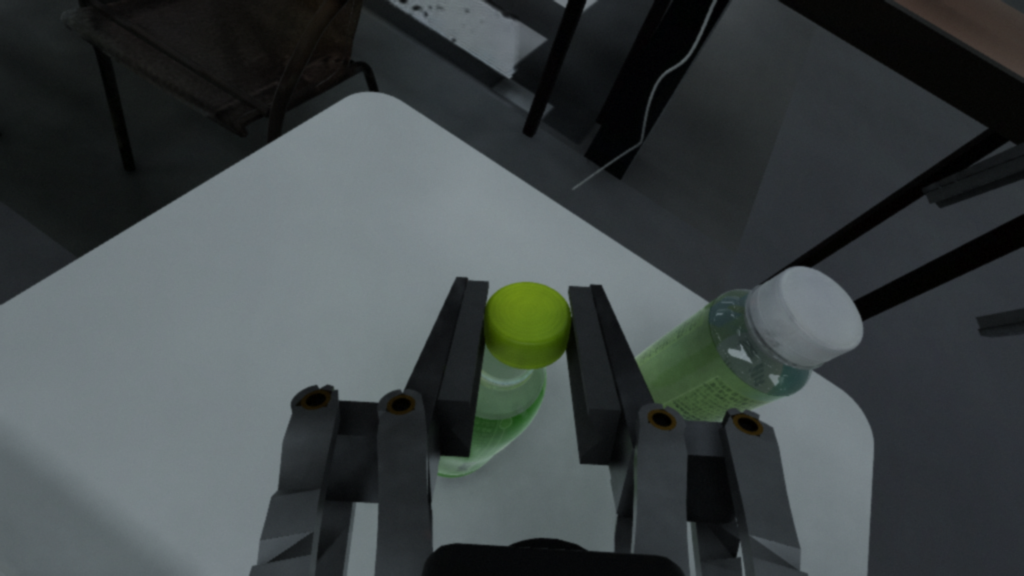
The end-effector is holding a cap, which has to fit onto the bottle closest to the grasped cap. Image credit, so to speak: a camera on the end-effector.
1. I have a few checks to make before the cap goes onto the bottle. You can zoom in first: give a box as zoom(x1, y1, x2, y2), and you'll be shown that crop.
zoom(410, 280, 600, 470)
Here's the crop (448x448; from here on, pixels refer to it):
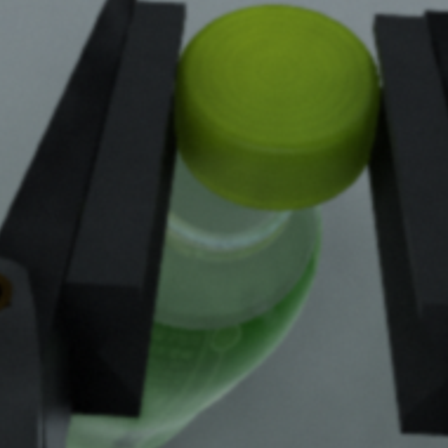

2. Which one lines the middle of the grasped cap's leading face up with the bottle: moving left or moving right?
Left

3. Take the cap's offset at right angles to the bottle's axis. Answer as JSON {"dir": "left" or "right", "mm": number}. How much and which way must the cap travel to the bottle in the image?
{"dir": "left", "mm": 2.1}

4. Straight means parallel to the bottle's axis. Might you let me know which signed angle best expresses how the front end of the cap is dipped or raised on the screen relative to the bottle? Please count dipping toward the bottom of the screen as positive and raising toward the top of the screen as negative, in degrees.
+14°

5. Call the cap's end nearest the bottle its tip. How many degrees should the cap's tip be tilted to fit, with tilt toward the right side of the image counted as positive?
-13°

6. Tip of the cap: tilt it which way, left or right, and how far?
13° to the left

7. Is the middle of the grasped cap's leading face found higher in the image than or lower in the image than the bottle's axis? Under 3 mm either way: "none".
Lower

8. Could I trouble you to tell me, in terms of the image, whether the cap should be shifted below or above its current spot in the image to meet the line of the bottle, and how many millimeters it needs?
Above, 4.6 mm

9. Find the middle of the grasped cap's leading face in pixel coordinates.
x=274, y=128

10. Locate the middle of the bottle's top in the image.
x=236, y=136

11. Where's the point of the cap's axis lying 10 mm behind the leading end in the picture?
x=277, y=84

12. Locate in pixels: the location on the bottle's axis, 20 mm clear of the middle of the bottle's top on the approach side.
x=271, y=83

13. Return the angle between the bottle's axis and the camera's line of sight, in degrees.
28

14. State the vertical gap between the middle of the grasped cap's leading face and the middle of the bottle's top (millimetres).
14.3

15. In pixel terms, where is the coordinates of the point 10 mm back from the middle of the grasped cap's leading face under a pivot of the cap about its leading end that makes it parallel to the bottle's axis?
x=294, y=100
